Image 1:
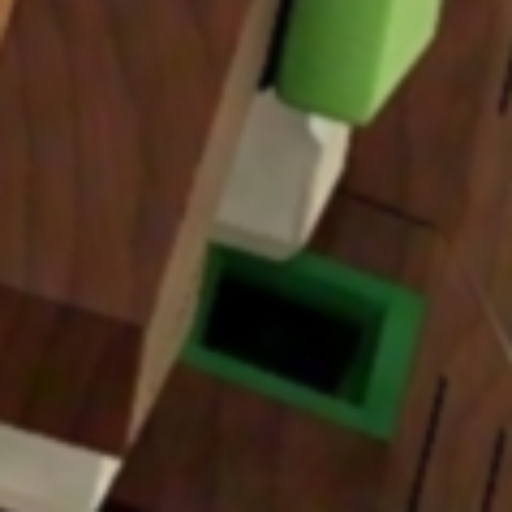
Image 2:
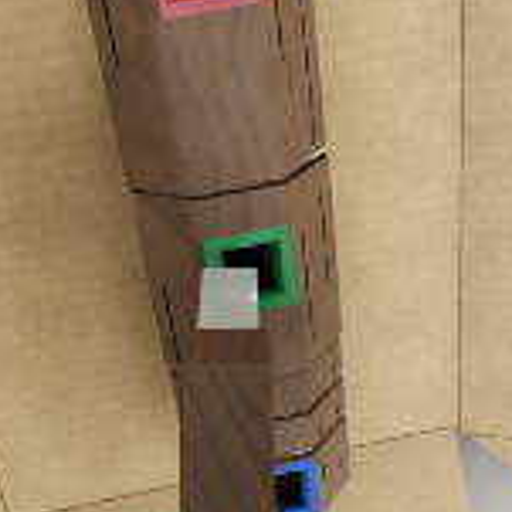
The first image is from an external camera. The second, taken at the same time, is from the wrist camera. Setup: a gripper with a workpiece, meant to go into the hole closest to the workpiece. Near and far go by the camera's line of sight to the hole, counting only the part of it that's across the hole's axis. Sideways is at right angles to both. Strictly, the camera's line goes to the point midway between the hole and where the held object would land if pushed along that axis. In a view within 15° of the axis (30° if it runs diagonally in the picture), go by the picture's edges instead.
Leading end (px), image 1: (246, 220)
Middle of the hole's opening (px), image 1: (288, 323)
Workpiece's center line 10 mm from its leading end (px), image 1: (265, 120)
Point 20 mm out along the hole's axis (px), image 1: (371, 134)
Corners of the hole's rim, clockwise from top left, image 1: (222, 245), (381, 307), (356, 403), (194, 339)
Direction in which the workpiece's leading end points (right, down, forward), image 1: [-0.18, 0.76, 0.62]
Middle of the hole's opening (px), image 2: (251, 273)
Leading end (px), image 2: (229, 284)
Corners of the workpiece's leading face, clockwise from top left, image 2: (207, 265), (251, 264), (251, 303), (208, 303)
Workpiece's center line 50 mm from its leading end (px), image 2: (227, 419)
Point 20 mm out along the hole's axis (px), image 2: (269, 310)
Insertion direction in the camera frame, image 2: [-0.17, -0.44, 0.88]
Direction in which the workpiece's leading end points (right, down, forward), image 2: [0.01, -0.49, 0.87]
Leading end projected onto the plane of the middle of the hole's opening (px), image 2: (225, 272)
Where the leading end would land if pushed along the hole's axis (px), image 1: (219, 285)
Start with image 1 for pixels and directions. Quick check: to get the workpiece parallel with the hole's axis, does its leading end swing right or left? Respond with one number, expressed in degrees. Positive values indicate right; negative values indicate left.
-10
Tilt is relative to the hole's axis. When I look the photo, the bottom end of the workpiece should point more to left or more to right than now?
left
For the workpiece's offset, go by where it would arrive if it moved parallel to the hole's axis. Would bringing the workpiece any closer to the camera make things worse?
No
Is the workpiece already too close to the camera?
No
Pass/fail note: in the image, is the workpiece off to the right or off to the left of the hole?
Off to the left
